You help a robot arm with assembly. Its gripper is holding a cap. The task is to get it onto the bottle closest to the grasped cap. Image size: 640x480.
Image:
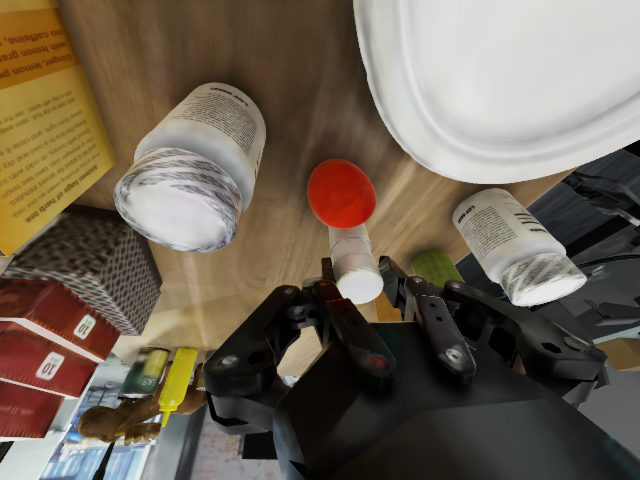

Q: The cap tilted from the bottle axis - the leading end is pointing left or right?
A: Left
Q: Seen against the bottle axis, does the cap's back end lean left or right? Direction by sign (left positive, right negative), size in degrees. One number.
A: -3.2
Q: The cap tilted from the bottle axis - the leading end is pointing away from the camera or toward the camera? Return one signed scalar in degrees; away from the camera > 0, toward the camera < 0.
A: 13.2
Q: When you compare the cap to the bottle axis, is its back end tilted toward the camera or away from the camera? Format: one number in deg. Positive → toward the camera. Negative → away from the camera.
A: 13.2
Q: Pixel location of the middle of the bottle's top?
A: (353, 263)
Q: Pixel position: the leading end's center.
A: (354, 268)
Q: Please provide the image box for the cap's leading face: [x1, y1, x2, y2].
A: [332, 250, 376, 284]
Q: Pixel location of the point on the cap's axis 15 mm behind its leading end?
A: (358, 283)
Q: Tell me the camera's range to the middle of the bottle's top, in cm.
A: 17.4 cm
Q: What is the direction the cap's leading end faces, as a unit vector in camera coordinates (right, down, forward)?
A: [-0.05, -0.57, 0.82]
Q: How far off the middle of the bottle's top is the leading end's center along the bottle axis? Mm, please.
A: 5.8 mm
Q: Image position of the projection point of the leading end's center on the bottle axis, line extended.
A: (354, 270)
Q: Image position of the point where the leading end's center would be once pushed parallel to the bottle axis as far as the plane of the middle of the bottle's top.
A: (353, 262)
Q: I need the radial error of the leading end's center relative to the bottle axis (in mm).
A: 1.9
